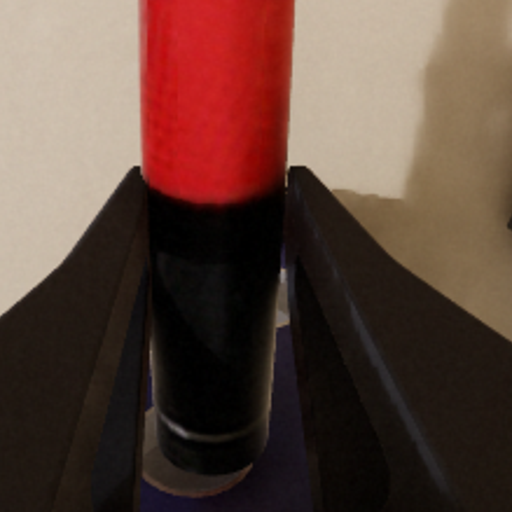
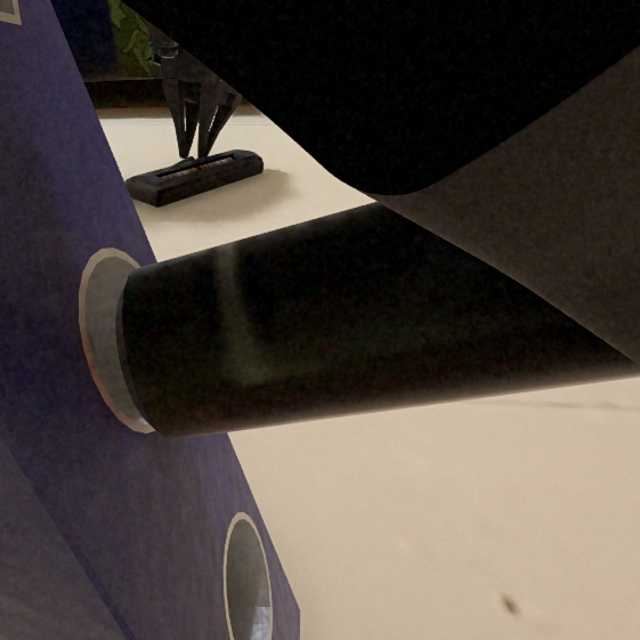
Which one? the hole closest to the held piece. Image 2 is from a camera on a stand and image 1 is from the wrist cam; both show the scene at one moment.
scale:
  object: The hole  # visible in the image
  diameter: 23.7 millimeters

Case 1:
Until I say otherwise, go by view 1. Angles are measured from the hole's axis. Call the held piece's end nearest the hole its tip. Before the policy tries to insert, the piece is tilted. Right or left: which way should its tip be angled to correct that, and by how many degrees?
Left, 4 degrees
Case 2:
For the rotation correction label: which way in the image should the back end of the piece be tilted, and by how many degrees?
Right, 4°
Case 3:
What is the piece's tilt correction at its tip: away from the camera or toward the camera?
The tip needs 5° away from the camera.
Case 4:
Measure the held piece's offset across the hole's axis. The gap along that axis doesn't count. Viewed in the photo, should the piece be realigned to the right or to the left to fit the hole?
Left
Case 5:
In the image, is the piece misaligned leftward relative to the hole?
No
